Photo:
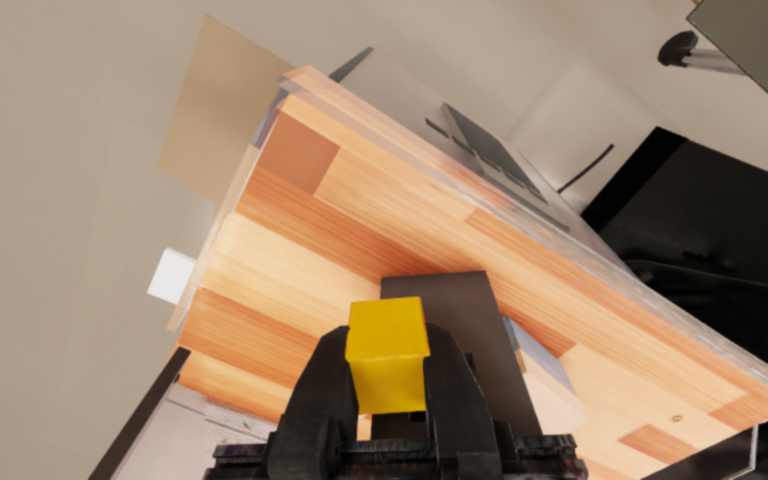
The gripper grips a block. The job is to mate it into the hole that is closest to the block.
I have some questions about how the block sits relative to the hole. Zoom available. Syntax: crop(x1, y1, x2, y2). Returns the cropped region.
crop(280, 210, 550, 480)
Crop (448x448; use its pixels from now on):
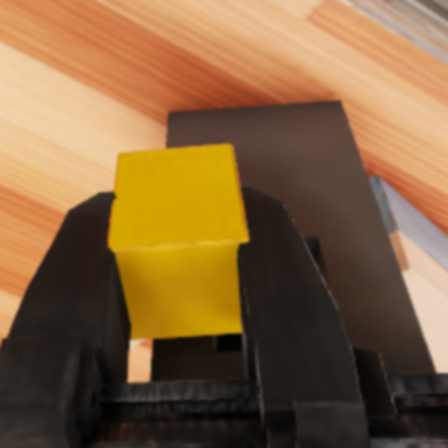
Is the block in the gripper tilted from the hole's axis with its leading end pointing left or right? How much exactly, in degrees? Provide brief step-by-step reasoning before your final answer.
Leading end at (188, 280)
20 mm back along its center line: (180, 221)
If it were straight, that would be at (179, 222)
The difference has a component of 0.8 px right
At about 4.47 px/mm, that's 0.8 / 4.47 = 0.2 mm
Its back end leans asin(0.2 / 20) = 1° that way, so its leading end points left
So: 1° left
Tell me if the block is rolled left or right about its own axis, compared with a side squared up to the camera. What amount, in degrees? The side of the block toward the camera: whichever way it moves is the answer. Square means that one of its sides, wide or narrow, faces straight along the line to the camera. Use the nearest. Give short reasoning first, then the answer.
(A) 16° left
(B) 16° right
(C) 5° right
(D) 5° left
Across its leading end, its midline runs from (130, 284) to (246, 276)
Square to the camera, that would run from (130, 288) to (246, 271)
So it's rolled about 5° left
So: D
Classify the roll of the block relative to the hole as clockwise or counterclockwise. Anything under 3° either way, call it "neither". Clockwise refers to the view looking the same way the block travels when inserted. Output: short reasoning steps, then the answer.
Across its leading end, its midline runs from (130, 284) to (246, 276)
Matched to the hole, that would run from (131, 282) to (247, 278)
So it's rolled about 2° counterclockwise
So: neither
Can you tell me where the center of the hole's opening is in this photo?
(270, 289)
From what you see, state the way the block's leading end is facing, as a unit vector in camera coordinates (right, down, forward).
[0.10, 0.86, 0.50]
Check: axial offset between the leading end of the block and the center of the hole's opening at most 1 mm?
no
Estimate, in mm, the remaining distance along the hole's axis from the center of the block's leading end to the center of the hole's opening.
4.2 mm
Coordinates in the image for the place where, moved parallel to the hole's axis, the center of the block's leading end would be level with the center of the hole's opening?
(190, 291)
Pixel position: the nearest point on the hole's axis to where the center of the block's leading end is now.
(270, 278)
